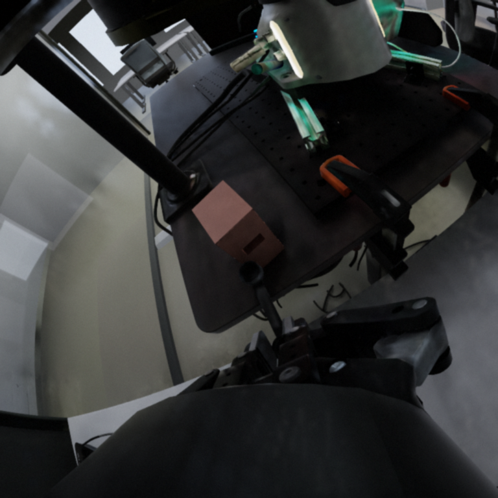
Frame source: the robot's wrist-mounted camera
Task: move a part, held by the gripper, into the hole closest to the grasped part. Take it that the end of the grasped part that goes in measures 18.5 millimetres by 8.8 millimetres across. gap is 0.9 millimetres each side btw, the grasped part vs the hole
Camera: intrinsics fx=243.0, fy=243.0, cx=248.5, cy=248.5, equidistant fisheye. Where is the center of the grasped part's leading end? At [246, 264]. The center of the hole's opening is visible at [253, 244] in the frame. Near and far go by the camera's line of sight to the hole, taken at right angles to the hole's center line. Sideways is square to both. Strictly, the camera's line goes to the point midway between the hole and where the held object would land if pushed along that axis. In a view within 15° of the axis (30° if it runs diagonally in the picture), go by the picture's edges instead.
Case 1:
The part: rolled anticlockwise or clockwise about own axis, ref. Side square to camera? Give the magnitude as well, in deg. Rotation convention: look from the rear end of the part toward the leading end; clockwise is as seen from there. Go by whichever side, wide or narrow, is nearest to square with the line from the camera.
17° anticlockwise
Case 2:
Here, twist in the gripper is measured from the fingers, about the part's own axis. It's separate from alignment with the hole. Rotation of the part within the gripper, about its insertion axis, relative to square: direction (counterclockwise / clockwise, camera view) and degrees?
counterclockwise, 9°
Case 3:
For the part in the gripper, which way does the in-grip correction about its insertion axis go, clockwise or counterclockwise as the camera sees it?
clockwise
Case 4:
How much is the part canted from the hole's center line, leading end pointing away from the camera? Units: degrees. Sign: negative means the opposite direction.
-4
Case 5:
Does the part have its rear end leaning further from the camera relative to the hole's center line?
yes
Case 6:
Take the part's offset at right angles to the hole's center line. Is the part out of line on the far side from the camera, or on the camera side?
On the far side from the camera, 4.1 mm.
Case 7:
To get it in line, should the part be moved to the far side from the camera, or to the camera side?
To the camera side, 4.1 mm.
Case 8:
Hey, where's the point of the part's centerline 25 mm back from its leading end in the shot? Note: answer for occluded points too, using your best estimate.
[258, 289]
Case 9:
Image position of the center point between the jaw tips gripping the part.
[280, 338]
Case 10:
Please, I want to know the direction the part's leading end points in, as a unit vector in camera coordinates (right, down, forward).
[-0.38, -0.75, 0.54]
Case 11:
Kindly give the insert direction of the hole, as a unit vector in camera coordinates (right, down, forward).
[-0.51, -0.61, 0.60]
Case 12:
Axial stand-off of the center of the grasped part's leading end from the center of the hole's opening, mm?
8.0 mm
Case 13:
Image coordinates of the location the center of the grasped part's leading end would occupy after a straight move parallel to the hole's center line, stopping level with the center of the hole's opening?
[241, 258]
